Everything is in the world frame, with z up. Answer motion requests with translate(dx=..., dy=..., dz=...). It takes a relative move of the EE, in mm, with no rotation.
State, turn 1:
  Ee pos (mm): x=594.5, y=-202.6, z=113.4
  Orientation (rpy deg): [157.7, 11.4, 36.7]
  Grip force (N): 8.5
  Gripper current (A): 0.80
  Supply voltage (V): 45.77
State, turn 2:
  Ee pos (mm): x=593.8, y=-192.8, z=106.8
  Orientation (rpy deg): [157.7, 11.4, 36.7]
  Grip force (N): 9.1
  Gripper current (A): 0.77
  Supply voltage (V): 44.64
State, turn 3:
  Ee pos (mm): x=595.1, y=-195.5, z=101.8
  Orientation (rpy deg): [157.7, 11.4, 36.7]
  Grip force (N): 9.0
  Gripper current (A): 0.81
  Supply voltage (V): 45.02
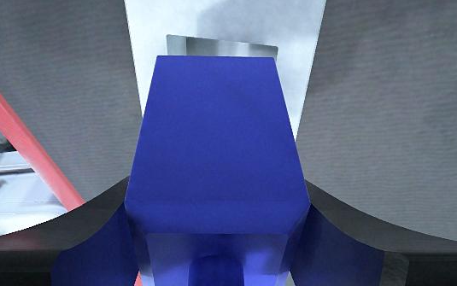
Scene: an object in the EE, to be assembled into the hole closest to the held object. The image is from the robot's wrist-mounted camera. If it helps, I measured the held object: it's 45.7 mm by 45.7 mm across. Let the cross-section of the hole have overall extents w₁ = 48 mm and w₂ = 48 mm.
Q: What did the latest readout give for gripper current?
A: 0.81 A

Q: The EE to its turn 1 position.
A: translate(dx=-0.6, dy=-7.1, dz=11.6)

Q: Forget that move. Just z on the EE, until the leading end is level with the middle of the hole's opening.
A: translate(dx=0.0, dy=0.0, dz=-13.5)

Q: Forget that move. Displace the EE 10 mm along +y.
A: translate(dx=0.0, dy=10.0, dz=0.0)
